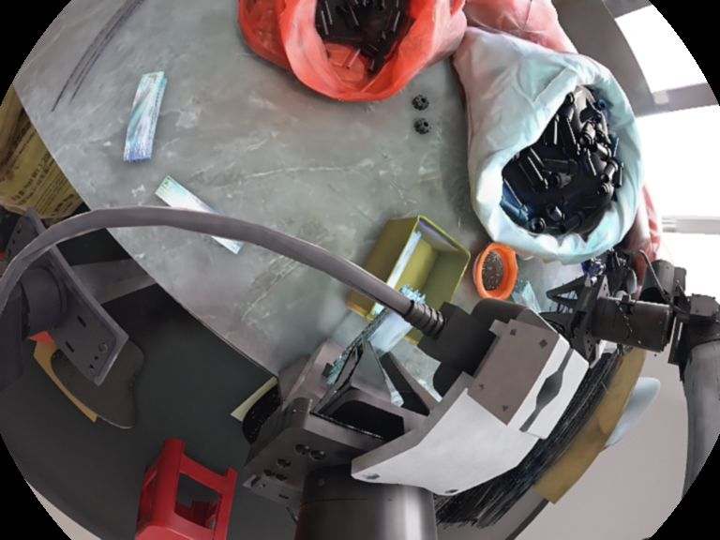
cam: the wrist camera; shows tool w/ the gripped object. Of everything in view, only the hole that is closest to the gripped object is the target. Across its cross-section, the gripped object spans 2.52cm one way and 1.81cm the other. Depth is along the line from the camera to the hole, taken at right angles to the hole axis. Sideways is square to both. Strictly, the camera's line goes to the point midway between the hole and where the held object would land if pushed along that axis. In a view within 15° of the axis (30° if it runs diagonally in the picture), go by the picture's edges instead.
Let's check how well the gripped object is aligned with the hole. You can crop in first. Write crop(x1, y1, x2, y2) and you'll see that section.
crop(300, 300, 430, 430)
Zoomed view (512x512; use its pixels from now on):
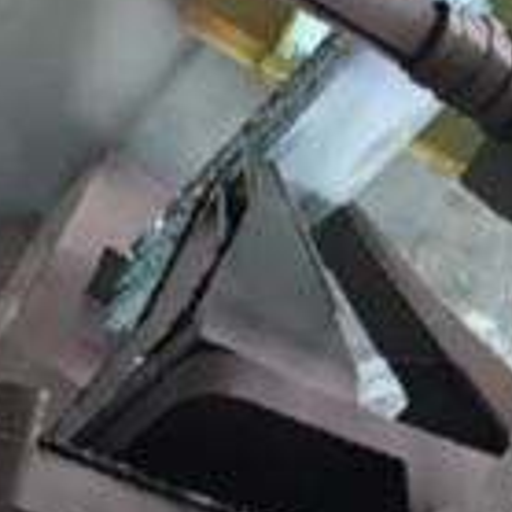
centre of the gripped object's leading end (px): [148, 306]
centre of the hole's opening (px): [127, 309]
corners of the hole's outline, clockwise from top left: [107, 244], [182, 294], [149, 380], [66, 326]
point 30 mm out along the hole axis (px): [204, 234]
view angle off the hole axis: 46°
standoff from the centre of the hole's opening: 7.2 mm
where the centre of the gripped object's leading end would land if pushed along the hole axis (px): [130, 322]
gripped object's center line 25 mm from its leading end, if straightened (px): [214, 241]
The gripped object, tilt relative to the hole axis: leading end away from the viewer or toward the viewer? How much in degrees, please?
1° away
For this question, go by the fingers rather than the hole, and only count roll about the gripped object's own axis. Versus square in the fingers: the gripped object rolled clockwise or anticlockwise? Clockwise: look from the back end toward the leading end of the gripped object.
clockwise
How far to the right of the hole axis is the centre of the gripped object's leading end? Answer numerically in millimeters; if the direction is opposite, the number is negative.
2.5
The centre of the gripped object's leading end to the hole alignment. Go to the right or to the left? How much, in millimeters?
2.5 mm left
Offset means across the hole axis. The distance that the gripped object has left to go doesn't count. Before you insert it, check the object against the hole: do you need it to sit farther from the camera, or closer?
Farther
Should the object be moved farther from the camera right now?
Yes
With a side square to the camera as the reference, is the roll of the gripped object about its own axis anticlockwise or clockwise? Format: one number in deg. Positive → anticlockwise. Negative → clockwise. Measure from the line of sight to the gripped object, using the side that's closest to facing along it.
18
